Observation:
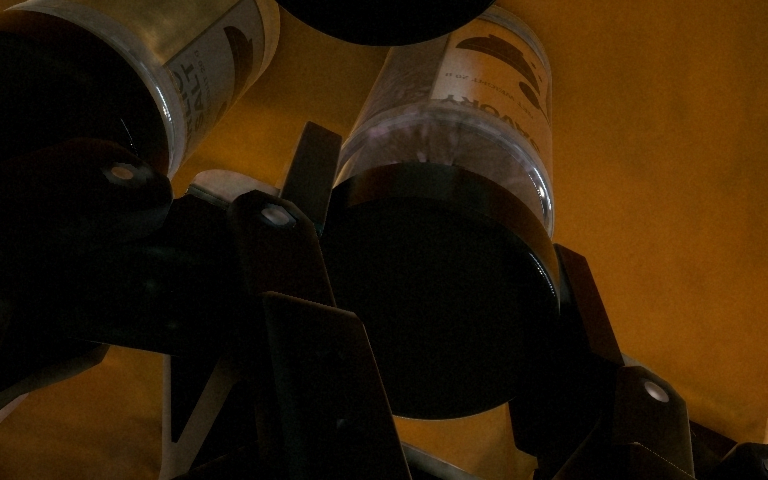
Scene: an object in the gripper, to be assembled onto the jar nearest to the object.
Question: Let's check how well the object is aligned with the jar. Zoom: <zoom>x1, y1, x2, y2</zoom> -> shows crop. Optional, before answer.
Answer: <zoom>200, 30, 640, 470</zoom>
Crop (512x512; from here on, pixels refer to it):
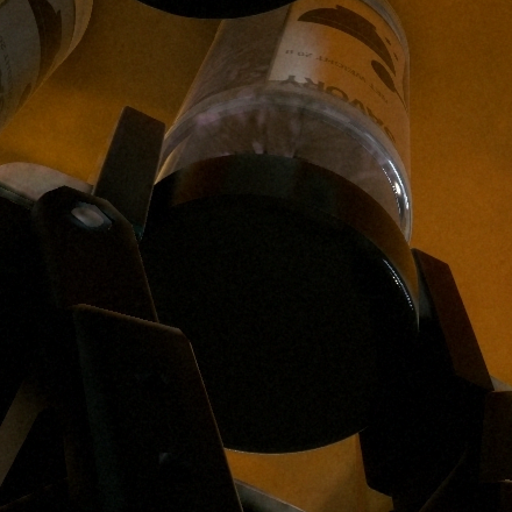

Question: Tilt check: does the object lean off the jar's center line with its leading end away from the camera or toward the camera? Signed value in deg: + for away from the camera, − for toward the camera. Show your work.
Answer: If it were straight, the object would be seen about 35° from end-on
It's seen about 37° from end-on
Its back end leans 37 - 35 = 2° away from the camera, so its leading end points toward the camera
So: -2

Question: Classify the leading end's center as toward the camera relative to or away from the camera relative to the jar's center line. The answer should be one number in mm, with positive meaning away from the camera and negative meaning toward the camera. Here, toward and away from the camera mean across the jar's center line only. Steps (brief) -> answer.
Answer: Leading end at [261, 288], jar at [272, 226]
Gap along the axis ≈ 14.9 mm
Pushed straight on, it lands at [273, 236]
Its miss has a component of 10.2 px away from the camera
Scale that way ≈ 5.34 px/mm
Offset = 10.2 / 5.34 = 1.9 mm
So: 1.9
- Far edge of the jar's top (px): [248, 332]
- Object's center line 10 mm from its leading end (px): [253, 330]
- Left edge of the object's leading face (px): [112, 255]
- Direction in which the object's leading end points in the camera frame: [0.16, -0.55, 0.82]
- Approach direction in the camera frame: [0.17, -0.52, 0.84]
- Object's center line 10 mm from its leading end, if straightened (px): [252, 328]
